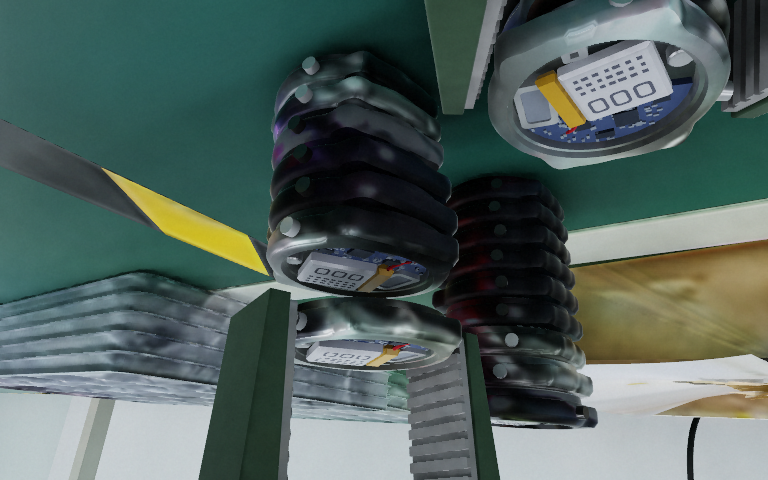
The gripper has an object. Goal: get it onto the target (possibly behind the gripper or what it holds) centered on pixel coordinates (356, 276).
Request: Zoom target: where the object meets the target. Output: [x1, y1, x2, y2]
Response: [160, 140, 500, 480]
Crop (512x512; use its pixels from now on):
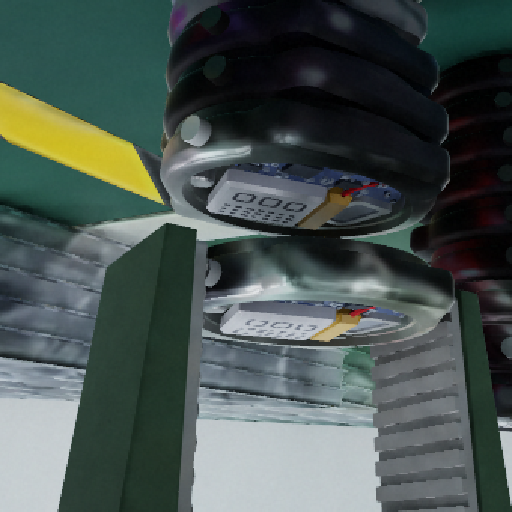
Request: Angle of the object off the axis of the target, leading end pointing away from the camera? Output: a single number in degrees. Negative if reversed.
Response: +2.5
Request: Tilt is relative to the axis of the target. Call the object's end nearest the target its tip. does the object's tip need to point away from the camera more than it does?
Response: no
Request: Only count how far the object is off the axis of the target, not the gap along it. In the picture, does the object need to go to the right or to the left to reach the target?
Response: It needs to go to the left.
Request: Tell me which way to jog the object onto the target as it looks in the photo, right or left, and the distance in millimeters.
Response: Left, 3.6 millimeters
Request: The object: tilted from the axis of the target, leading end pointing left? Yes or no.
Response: Yes
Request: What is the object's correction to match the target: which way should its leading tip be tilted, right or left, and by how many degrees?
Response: Right, 2.7 degrees
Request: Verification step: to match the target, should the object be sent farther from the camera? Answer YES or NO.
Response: NO
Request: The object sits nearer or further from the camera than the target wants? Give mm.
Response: Further, 10.9 mm.
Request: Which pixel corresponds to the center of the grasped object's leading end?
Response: (310, 271)
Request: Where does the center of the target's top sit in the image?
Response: (295, 205)
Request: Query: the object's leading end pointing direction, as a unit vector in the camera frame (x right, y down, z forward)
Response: [0.02, -0.91, 0.42]
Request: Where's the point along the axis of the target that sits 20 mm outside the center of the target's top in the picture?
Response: (283, 328)
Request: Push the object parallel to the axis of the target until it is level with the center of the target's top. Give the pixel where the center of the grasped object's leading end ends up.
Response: (314, 226)
